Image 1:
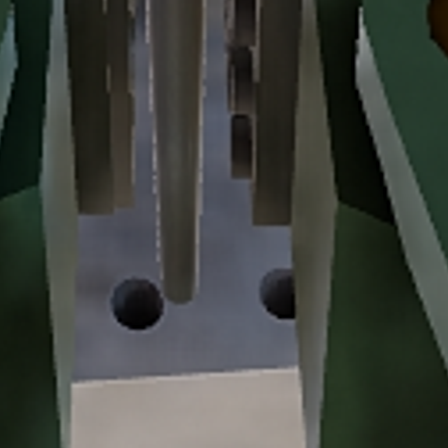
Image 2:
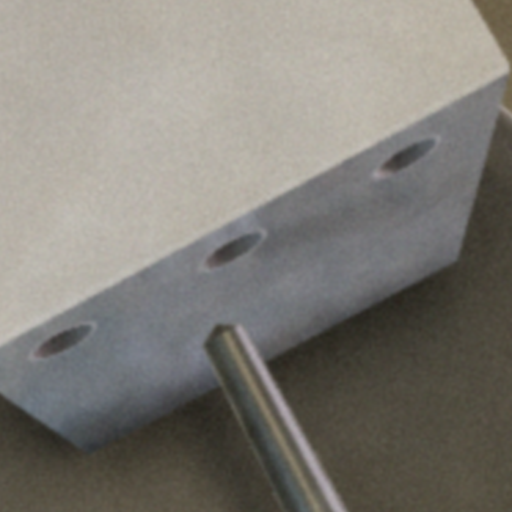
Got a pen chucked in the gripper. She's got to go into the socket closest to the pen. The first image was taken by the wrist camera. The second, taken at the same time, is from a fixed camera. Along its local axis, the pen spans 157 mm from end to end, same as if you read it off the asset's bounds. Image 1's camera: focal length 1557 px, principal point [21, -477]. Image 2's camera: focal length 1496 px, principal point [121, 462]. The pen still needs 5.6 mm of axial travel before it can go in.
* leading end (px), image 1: [179, 295]
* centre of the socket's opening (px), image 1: [137, 303]
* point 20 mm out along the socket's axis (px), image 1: [137, 189]
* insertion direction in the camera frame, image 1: [0.04, 0.85, 0.53]
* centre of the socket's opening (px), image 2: [232, 250]
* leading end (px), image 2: [216, 324]
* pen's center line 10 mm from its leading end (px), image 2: [272, 431]
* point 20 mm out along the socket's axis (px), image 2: [343, 457]
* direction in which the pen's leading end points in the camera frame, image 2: [-0.47, -0.88, -0.02]
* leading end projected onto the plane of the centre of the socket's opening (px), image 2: [185, 266]
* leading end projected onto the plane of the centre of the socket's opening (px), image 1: [178, 325]
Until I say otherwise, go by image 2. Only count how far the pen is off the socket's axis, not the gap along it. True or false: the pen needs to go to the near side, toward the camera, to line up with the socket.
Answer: False
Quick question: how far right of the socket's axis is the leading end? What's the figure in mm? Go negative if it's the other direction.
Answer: -4.1
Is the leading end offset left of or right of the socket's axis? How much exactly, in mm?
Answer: left, 4.1 mm
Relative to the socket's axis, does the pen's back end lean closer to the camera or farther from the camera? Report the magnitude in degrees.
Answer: farther, 10.8°
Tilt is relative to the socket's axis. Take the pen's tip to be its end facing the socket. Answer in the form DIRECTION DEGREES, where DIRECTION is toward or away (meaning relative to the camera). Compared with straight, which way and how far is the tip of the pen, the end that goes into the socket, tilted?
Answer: toward 10.8
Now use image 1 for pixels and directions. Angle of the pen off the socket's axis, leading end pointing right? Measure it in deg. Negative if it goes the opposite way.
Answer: 1.4
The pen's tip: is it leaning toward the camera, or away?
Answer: toward
